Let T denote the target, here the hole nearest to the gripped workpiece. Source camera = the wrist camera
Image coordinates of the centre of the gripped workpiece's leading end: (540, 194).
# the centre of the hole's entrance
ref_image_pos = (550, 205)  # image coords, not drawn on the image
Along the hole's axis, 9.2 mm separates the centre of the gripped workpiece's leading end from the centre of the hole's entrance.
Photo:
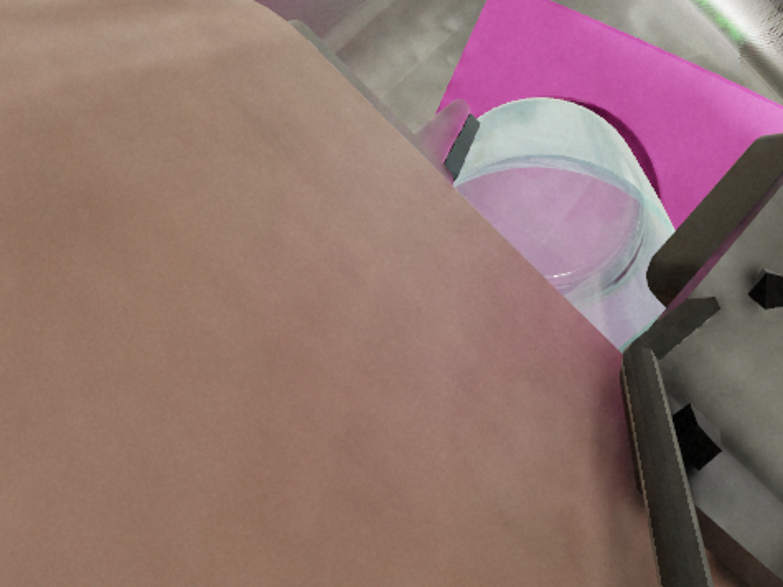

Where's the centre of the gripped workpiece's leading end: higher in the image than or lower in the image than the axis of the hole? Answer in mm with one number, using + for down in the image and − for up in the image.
-3.2
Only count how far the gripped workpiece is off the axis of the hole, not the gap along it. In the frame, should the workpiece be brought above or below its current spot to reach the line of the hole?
Below
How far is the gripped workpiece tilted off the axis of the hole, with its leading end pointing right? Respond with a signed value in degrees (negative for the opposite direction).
-11
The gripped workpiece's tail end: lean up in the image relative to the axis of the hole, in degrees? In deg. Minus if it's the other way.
-16
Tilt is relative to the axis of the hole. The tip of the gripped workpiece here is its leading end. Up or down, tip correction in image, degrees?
Down 16°
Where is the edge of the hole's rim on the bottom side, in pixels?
(551, 313)
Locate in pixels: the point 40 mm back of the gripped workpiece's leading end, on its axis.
(538, 253)
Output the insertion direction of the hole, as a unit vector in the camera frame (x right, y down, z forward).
[0.14, -0.10, 0.98]
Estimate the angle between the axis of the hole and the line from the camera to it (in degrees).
12 deg
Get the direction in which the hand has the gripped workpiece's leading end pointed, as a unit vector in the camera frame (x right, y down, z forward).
[-0.05, -0.38, 0.93]
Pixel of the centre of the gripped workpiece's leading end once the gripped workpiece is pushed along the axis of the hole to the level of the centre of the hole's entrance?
(547, 193)
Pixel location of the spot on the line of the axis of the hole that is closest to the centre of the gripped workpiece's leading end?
(543, 206)
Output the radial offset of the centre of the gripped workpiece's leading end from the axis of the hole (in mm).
3.3 mm
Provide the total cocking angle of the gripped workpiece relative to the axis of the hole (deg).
20 deg
